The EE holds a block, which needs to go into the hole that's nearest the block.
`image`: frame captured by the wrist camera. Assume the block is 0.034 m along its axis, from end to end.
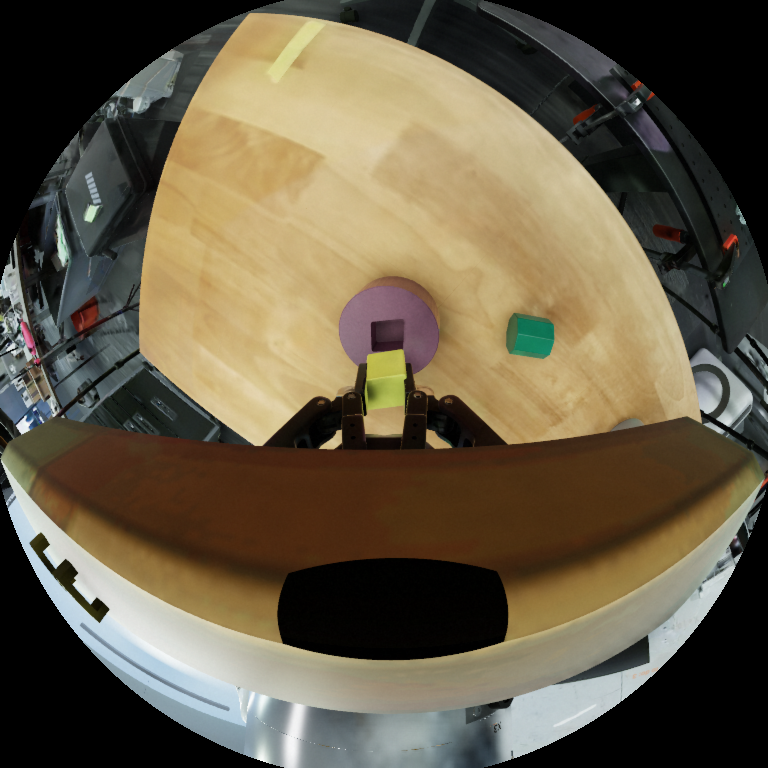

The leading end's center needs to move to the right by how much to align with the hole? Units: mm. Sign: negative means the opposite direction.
-8.0
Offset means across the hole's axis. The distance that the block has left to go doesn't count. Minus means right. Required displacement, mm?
8.0 mm
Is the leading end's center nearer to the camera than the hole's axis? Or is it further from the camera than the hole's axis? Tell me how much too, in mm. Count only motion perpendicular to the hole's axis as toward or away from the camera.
Further, 8.7 mm
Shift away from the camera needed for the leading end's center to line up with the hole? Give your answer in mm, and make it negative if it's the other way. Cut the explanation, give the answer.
-8.7
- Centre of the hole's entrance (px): [387, 335]
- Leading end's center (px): [385, 366]
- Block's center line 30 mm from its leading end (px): [385, 389]
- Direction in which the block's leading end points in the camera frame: [0.01, -0.60, 0.80]
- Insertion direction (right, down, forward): [0.19, -0.56, 0.81]
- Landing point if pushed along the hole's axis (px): [392, 347]
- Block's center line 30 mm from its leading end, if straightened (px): [377, 388]
